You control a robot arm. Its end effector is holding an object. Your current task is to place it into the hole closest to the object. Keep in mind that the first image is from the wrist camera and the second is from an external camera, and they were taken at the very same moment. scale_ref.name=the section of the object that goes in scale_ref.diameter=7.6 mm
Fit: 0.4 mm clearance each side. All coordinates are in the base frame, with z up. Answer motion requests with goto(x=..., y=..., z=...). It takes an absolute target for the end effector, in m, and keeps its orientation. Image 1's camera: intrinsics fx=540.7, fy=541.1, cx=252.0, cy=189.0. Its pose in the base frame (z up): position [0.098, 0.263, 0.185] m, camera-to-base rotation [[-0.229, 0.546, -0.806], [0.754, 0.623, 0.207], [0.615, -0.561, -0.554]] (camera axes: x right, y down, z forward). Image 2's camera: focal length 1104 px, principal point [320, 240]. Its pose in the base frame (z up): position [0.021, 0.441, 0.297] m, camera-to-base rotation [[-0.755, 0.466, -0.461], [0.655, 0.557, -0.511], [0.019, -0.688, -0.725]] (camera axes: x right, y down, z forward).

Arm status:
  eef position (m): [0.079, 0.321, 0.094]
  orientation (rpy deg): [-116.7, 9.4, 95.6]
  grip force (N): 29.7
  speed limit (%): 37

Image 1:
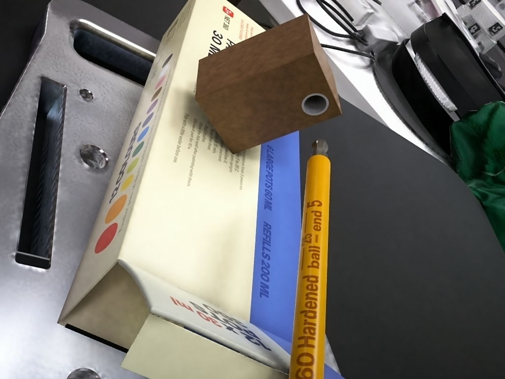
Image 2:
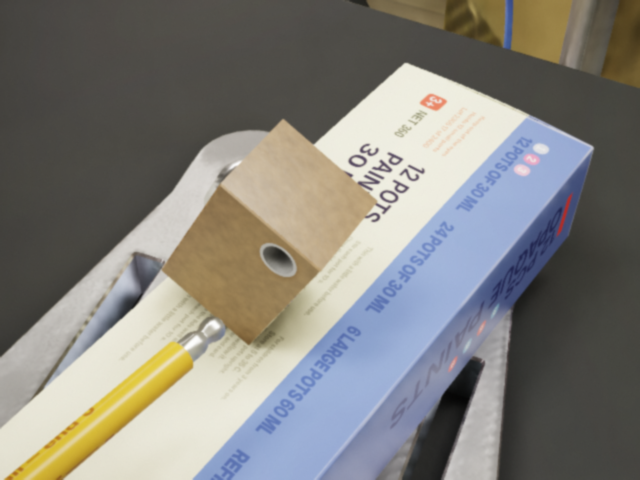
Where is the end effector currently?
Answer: [0.079, 0.321, 0.094]
